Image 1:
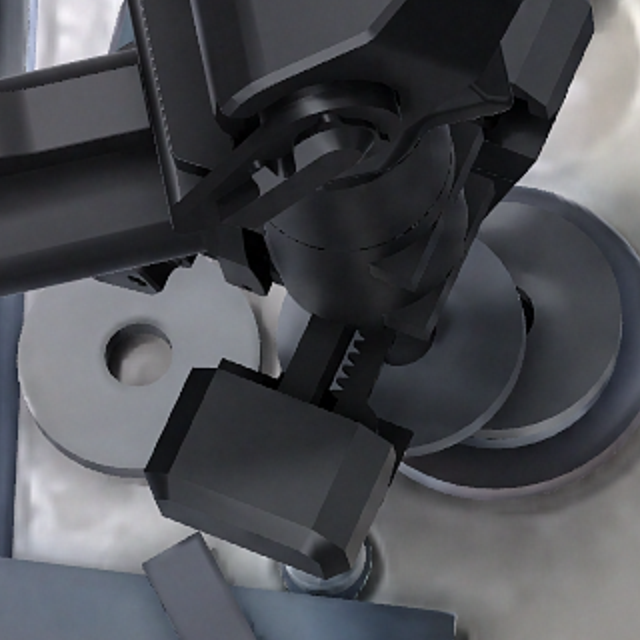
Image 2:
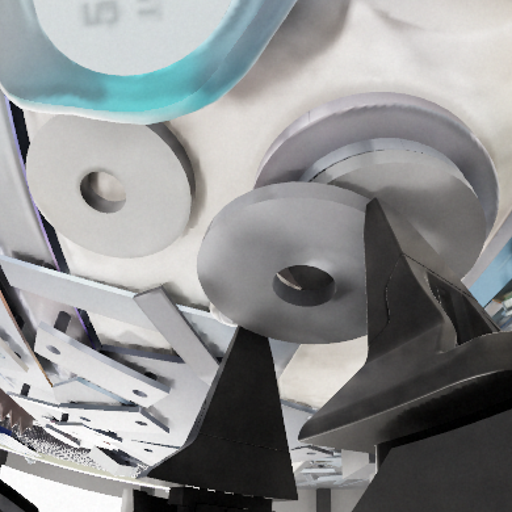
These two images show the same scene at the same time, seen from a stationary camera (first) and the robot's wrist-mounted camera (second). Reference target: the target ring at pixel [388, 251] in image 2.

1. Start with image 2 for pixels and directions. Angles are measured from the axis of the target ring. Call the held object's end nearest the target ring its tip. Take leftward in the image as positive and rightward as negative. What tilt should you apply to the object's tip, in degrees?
5°
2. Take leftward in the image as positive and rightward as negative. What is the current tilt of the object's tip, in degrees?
-5°
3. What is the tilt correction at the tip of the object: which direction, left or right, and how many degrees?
Left, 5°
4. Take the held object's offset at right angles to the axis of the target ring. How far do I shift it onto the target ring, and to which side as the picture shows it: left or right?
29.9 mm to the right
